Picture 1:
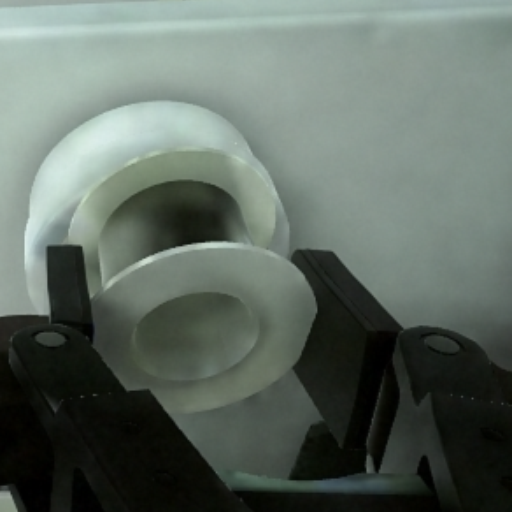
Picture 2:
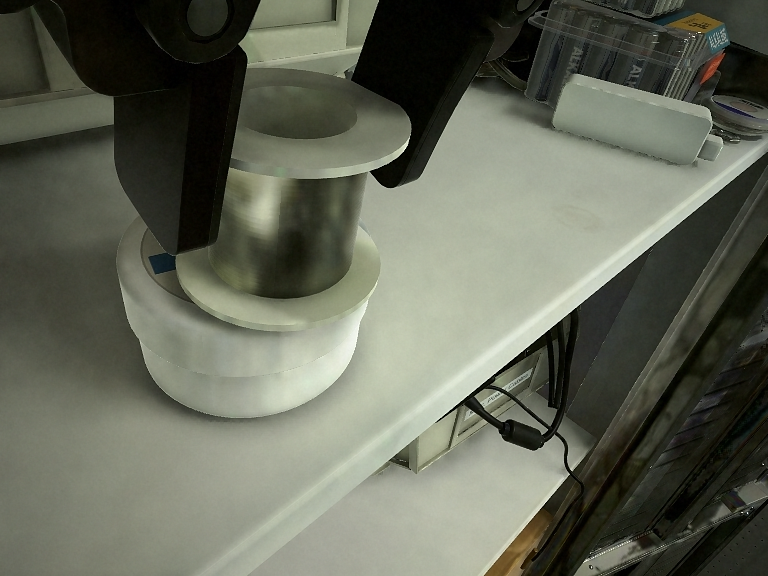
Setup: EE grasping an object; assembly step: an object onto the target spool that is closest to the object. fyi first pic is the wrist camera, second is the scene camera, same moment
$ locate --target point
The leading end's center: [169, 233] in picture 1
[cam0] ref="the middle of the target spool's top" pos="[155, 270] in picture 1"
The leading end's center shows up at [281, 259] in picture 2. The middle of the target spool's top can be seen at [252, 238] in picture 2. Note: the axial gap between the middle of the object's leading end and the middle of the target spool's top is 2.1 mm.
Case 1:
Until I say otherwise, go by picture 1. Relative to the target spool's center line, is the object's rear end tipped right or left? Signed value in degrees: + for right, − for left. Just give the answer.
-1
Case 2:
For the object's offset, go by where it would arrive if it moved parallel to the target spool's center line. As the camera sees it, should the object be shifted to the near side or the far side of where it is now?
the far side
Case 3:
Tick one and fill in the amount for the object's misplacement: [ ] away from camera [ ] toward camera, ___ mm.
Toward camera, 11.5 mm
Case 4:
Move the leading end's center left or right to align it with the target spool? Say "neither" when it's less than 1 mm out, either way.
Left
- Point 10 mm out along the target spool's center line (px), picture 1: [162, 300]
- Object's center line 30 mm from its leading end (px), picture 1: [191, 332]
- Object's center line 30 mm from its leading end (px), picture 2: [287, 124]
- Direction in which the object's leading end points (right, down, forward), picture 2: [-0.15, 0.78, 0.61]
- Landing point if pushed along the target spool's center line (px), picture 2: [281, 267]
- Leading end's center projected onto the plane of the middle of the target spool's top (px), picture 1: [167, 227]
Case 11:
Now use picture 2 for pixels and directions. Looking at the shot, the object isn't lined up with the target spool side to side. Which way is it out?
Right
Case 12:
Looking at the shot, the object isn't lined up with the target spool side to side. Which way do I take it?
Left
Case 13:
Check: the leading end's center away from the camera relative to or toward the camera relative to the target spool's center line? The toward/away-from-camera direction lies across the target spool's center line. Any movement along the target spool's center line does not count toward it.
Toward
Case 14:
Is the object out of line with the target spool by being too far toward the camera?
Yes
